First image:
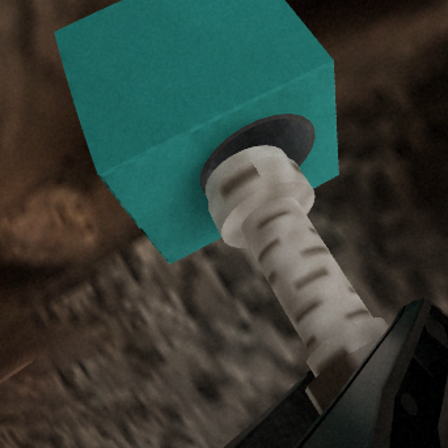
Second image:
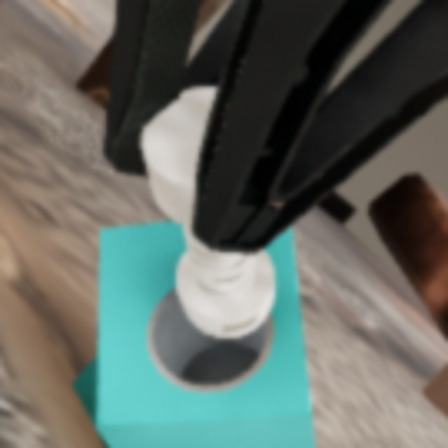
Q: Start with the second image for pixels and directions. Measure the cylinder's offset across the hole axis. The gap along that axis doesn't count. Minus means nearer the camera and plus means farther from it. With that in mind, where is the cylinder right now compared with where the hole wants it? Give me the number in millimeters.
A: +3 mm
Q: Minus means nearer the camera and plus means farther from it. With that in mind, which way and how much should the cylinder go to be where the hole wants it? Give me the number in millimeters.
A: -3 mm
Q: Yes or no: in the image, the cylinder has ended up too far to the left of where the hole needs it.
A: No
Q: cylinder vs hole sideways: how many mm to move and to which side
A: 5 mm, left
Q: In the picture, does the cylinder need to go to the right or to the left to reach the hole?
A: It needs to go to the left.
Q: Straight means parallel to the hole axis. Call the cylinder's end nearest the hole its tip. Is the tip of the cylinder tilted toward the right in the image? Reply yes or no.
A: no
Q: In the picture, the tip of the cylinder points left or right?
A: left
